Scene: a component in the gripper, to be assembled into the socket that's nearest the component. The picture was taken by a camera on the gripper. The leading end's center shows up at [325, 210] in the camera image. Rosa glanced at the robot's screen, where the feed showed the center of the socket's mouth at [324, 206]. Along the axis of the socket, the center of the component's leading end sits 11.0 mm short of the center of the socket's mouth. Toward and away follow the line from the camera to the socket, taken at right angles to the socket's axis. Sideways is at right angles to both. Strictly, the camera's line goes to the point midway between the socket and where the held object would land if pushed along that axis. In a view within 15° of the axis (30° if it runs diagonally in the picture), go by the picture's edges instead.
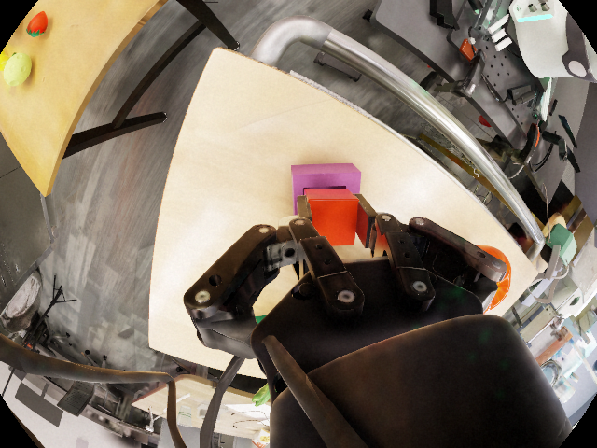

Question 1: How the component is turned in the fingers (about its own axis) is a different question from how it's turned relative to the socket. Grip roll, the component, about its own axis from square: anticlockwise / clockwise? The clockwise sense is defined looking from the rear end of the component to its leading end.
clockwise

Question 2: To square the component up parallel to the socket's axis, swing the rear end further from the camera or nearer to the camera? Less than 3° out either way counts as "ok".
further

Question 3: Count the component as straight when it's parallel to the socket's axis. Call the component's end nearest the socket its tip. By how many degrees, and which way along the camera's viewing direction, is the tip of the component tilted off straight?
8° away from the camera

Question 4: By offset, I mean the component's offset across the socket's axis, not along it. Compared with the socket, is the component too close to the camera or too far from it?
Too close

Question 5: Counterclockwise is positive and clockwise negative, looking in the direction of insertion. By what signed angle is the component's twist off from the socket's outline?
-3°

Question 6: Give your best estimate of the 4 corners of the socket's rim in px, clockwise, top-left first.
[302, 187], [346, 185], [343, 223], [303, 226]

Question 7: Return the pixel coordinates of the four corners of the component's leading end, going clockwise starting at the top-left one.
[304, 188], [348, 189], [345, 230], [303, 230]

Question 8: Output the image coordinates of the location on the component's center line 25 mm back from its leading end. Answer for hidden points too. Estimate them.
[332, 222]

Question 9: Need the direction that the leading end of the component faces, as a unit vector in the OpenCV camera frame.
[-0.07, -0.38, 0.92]

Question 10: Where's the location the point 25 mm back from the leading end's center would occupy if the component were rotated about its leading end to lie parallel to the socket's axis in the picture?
[332, 227]

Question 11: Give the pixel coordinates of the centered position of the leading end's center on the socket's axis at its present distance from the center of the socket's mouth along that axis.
[327, 212]

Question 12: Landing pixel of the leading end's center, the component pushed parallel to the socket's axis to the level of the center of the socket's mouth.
[323, 204]

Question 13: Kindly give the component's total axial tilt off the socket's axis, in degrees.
8°
